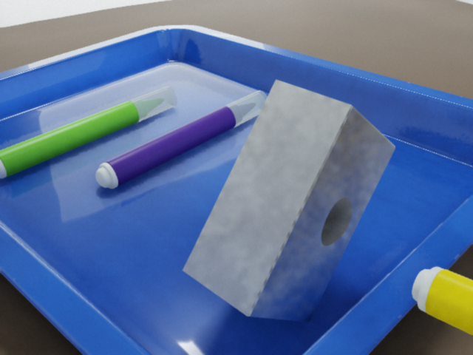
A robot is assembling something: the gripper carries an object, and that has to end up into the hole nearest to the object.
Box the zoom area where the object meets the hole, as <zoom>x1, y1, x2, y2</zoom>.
<zoom>233, 115, 473, 355</zoom>
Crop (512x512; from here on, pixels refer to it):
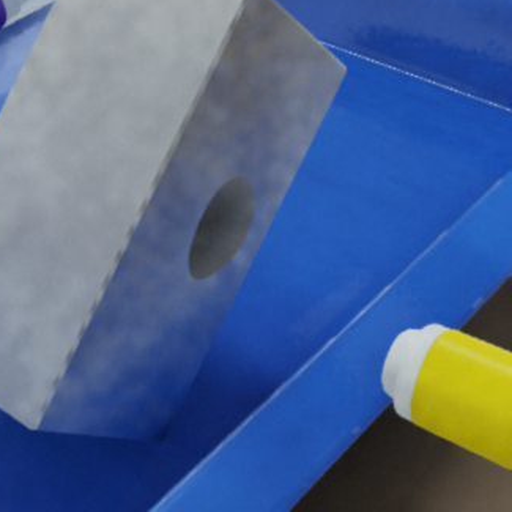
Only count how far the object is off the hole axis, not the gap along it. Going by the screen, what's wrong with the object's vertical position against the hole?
It's low
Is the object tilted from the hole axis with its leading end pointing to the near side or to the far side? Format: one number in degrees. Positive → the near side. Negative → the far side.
-6
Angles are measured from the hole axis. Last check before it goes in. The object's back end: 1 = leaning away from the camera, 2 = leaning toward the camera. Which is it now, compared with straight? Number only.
2
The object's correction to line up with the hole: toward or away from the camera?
Away
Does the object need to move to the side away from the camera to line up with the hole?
Yes
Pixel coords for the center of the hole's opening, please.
[222, 228]
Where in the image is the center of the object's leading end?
[396, 358]
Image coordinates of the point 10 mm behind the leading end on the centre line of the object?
[457, 385]
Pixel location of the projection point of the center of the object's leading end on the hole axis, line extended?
[419, 327]
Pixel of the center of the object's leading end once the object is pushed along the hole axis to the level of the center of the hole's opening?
[199, 255]
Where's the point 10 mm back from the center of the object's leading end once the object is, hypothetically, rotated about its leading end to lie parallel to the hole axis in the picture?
[457, 390]
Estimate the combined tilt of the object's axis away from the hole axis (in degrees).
7
